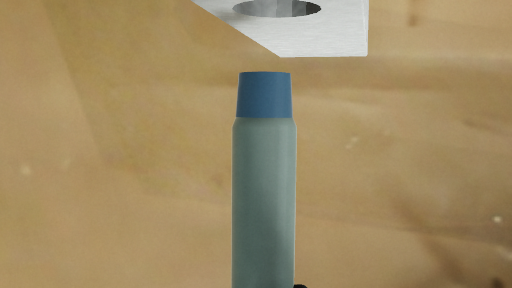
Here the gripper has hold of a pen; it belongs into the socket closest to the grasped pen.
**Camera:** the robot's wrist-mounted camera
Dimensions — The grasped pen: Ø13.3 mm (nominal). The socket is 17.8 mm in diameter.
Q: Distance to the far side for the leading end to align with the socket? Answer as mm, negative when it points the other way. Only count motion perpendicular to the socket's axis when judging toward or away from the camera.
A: -1
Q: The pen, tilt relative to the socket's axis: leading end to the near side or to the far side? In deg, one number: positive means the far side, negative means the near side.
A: 0
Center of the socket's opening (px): [276, 9]
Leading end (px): [264, 73]
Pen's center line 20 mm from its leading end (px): [263, 170]
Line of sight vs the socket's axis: 78°
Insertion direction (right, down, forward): [0.01, -1.00, -0.06]
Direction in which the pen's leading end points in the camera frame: [0.01, -1.00, -0.07]
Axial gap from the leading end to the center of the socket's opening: 13 mm
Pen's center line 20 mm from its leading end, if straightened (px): [263, 170]
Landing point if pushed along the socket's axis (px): [265, 9]
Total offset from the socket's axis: 2 mm
